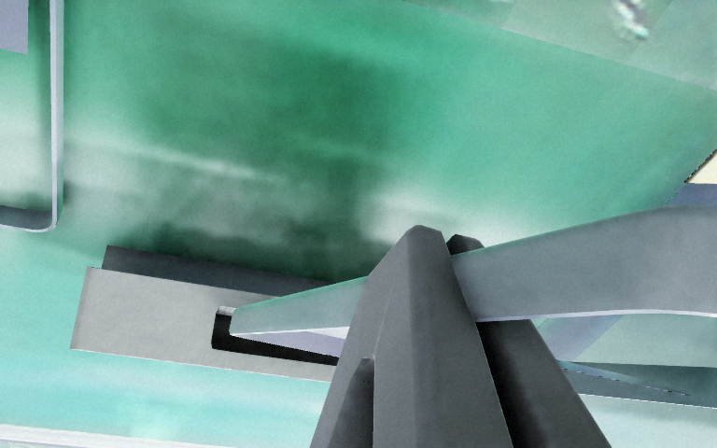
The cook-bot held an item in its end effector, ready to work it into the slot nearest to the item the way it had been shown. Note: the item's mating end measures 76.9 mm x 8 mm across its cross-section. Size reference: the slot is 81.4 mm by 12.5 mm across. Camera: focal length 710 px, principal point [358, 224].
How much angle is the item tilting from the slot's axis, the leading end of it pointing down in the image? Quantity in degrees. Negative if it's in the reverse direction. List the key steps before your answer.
Leading end at [352, 346]
50 mm back along its center line: [426, 352]
If it were straight, that would be at [412, 344]
The difference has a component of 8.2 px down in the image
At about 4.44 px/mm, that's 8.2 / 4.44 = 1.8 mm
Its rear end leans asin(1.8 / 50) = 2° that way, so its leading end points up in the image
Final answer: -2
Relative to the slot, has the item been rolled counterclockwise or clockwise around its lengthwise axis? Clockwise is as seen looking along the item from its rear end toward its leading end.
clockwise
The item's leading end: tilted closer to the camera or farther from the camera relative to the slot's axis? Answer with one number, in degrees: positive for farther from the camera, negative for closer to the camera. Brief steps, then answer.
If it were straight, the item would be seen about 16° from end-on
It's seen about 20° from end-on
Its rear end leans 20 - 16 = 4° farther from the camera, so its leading end points closer to the camera
Final answer: -4
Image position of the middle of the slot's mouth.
[349, 346]
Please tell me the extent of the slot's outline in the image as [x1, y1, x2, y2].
[209, 305, 474, 384]
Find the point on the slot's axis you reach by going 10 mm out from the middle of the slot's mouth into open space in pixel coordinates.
[358, 346]
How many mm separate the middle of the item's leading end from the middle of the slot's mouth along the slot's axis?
4.0 mm
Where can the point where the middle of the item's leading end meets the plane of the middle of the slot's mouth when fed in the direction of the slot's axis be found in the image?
[349, 347]
